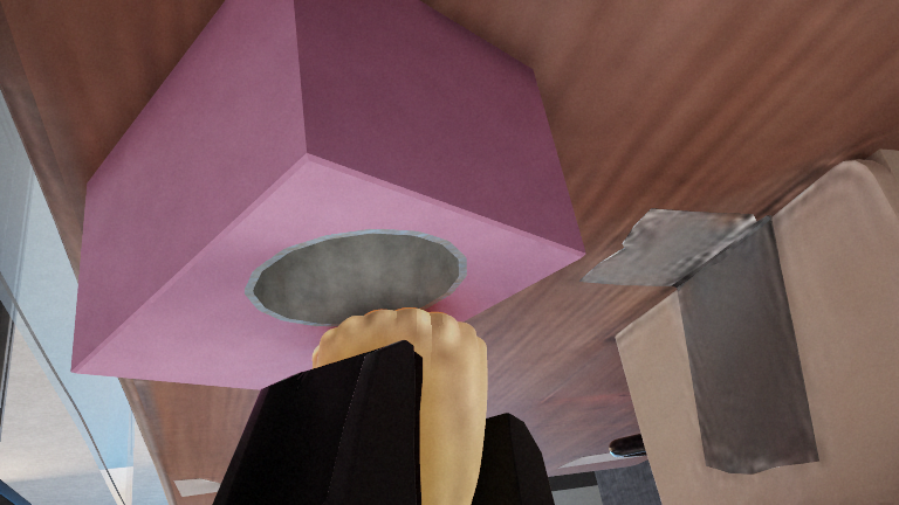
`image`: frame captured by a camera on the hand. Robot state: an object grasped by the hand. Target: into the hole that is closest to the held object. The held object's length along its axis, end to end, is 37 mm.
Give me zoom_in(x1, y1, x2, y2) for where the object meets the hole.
zoom_in(200, 125, 580, 505)
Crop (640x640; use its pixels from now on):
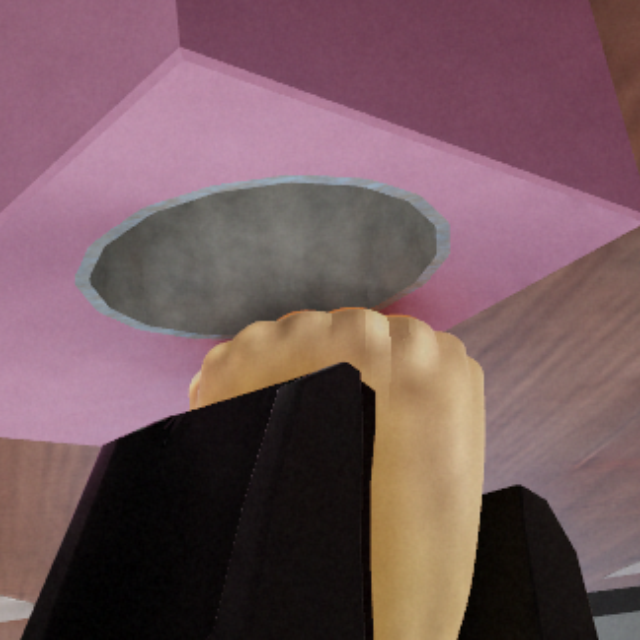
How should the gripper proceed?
Tilt the object's back end 6.4 deg right and 13.9 deg away from the camera, pivoting on its leading end. Shift the object 0.0054 m left and 0.0198 m toward the camera. Then push it straight in.
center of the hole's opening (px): (268, 267)
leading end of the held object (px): (338, 387)
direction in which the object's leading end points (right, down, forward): [-0.06, -0.75, 0.66]
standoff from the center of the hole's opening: 0.0058 m
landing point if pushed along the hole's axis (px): (331, 337)
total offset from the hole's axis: 0.0205 m
